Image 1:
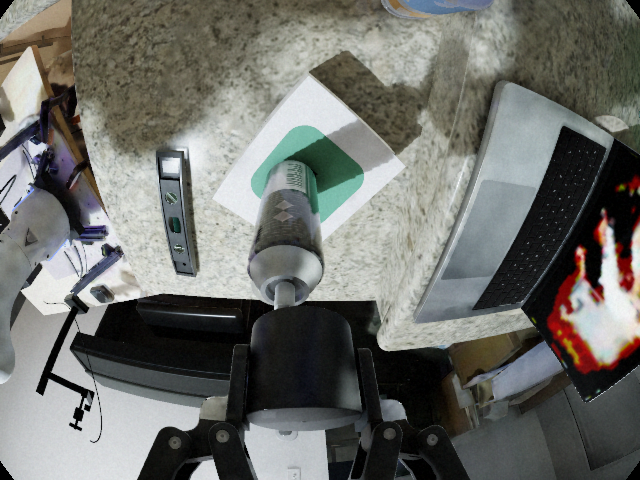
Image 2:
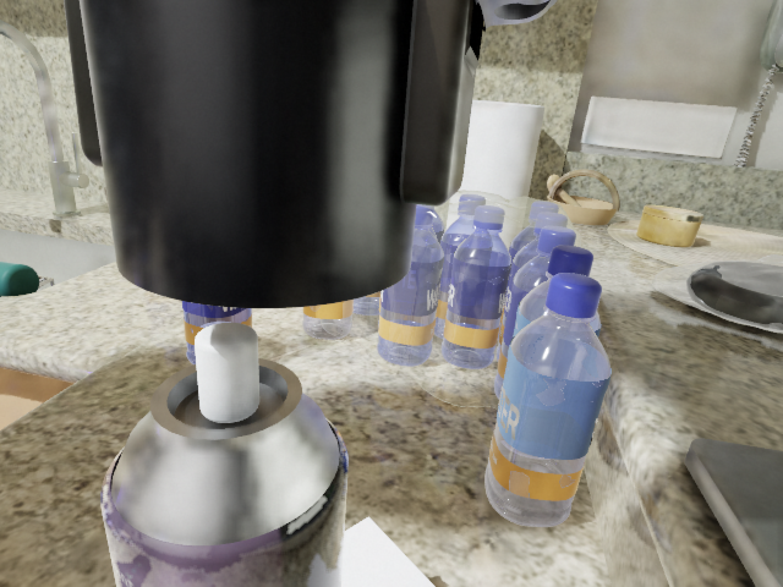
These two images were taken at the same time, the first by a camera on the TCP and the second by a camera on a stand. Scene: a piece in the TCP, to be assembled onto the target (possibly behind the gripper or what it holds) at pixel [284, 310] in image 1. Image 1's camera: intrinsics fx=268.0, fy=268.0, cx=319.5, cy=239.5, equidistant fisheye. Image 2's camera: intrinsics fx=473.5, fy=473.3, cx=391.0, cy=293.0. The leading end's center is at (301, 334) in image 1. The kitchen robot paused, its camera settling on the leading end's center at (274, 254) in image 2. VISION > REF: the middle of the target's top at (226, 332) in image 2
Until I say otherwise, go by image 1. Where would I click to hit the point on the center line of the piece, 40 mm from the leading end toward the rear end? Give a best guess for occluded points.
(303, 407)

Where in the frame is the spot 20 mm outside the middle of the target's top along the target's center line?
(283, 341)

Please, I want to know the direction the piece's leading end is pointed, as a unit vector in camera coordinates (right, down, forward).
[-0.06, -0.63, 0.78]

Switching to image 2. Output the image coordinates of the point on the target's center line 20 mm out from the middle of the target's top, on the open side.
(221, 235)

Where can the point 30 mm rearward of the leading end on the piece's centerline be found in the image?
(272, 79)

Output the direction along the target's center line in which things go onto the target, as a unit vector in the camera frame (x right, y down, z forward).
[-0.08, 0.93, 0.37]

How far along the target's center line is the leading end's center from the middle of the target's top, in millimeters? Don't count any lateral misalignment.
17 mm

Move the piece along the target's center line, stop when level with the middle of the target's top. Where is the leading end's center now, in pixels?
(275, 335)

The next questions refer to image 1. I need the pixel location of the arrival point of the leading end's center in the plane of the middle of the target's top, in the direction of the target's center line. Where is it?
(300, 308)

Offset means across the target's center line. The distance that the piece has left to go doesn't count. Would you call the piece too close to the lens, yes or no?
Yes

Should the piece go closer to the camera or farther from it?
Farther

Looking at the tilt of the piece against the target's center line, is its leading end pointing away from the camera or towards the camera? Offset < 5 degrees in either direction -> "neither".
neither
